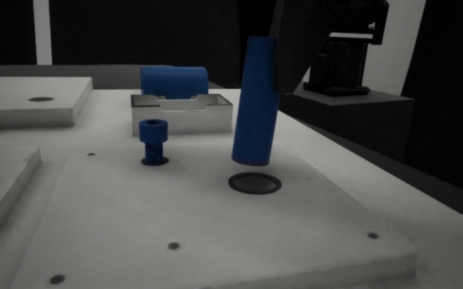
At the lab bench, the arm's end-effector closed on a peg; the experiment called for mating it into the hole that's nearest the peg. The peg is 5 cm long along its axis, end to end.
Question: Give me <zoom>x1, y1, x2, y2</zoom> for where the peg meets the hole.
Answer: <zoom>120, 0, 360, 240</zoom>
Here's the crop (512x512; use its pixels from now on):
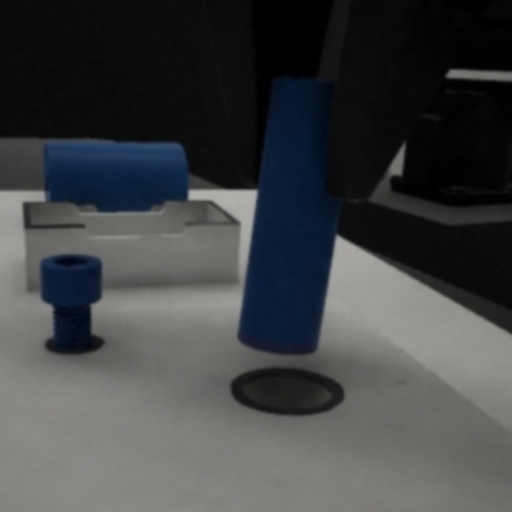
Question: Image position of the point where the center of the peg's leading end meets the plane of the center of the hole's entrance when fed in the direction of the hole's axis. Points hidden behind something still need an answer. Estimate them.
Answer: [275, 377]
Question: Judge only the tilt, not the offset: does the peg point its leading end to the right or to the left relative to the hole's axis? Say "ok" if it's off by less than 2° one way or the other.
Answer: Left
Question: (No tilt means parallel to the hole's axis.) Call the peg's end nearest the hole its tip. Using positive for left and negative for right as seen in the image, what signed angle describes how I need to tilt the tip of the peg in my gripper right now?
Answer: -5°
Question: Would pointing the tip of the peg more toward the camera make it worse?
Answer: Yes
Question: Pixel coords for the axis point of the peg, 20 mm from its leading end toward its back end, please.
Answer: [291, 243]
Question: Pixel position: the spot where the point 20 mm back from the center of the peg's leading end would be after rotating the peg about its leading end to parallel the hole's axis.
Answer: [283, 245]
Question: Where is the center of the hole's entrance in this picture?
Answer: [287, 389]
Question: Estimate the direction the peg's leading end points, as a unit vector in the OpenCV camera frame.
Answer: [-0.13, 0.97, 0.19]
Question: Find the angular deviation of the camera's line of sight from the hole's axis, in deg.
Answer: 66
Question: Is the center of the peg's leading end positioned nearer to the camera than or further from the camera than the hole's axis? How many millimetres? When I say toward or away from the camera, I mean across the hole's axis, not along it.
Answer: 5.2 mm further
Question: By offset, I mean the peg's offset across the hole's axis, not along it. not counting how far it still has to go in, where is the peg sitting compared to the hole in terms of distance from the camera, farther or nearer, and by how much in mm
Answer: farther, 5.2 mm
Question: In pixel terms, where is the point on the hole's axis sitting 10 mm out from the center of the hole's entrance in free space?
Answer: [290, 340]
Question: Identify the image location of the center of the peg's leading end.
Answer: [277, 344]
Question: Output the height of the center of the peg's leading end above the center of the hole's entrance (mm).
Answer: 7.1
